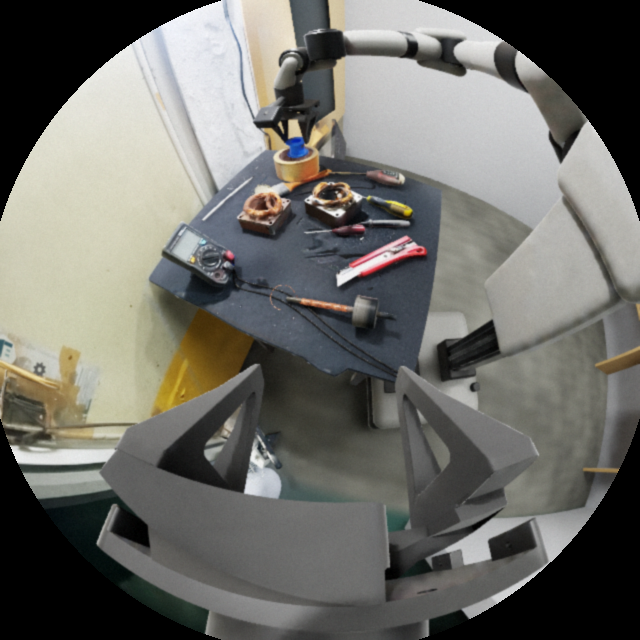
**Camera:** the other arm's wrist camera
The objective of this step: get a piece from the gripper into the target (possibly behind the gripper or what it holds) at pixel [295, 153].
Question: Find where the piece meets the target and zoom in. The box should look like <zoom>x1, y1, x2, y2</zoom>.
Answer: <zoom>260, 100, 360, 200</zoom>
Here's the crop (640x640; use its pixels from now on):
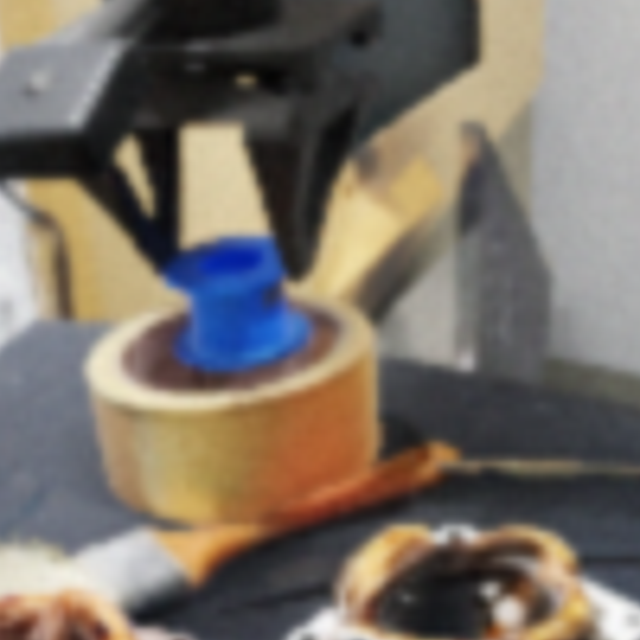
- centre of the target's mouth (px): (228, 344)
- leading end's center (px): (242, 339)
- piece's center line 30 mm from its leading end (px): (232, 270)
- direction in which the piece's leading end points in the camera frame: [0.06, 0.36, 0.93]
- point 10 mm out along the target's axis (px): (225, 321)
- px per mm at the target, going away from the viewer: 1.1
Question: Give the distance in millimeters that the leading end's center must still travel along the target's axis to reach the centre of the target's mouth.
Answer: Hard to tell from this far: roughly 0 to 47 mm. A closer look would settle it.
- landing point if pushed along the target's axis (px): (243, 341)
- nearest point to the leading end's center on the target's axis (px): (228, 342)
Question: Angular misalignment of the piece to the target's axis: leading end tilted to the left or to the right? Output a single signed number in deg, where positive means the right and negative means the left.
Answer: 0.9
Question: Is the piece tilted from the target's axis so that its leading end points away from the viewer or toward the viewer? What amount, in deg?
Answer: away, 0.2 degrees
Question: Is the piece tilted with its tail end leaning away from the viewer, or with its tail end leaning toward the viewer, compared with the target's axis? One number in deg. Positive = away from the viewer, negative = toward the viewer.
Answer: -0.2
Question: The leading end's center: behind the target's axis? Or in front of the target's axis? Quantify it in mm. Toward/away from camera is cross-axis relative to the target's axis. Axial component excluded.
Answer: Can't tell exactly from this view: somewhere between 7.0 mm in front and 16.0 mm behind. I'd look again from closer, or from another side.
